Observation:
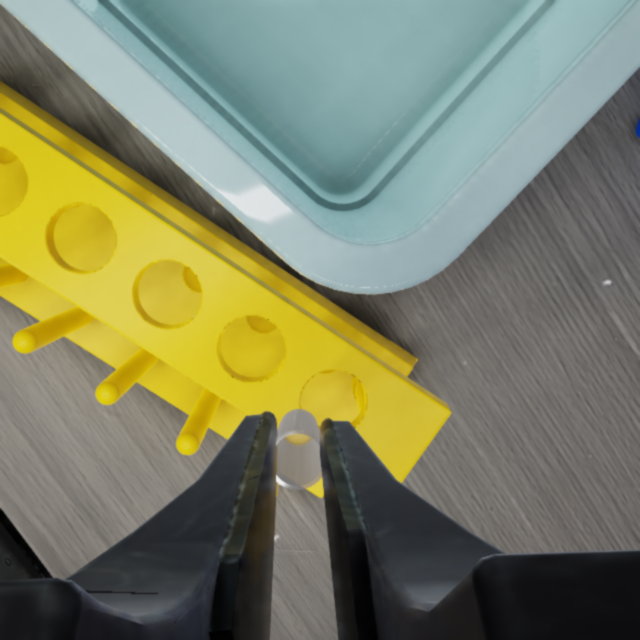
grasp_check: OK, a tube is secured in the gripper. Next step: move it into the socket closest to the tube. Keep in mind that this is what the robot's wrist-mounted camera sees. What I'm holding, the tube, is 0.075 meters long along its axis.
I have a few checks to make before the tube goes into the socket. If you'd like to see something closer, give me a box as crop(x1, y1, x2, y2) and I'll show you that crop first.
crop(190, 330, 450, 590)
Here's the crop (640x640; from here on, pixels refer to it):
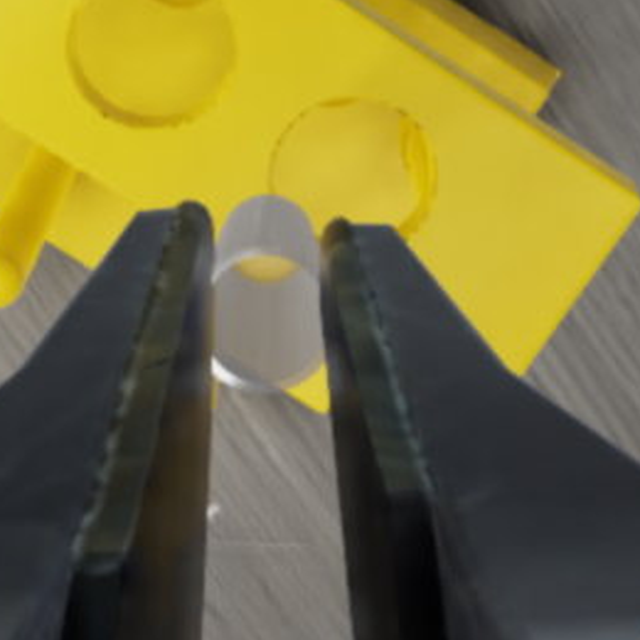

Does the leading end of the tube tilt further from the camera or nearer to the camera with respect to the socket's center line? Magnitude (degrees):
11.7° further

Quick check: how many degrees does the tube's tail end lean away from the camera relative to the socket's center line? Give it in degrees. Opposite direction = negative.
-11.7

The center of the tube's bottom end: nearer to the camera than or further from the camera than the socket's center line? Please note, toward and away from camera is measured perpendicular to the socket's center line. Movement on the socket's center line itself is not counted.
further

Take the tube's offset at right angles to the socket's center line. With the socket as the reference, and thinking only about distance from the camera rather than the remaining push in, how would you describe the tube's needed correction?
Closer to the camera

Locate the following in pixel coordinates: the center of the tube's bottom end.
(267, 238)

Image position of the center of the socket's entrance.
(353, 178)

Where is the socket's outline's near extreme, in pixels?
(347, 98)

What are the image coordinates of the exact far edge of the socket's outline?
(359, 257)

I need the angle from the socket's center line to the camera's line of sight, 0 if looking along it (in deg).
15.1

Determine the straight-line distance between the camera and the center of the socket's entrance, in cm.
23.6 cm

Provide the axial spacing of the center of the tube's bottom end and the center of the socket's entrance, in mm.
15.6

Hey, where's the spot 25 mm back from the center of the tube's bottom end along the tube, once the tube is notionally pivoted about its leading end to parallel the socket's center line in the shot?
(267, 304)

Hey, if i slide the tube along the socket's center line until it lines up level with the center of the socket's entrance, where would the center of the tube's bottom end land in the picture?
(267, 203)

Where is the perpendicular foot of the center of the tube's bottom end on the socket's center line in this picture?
(359, 211)
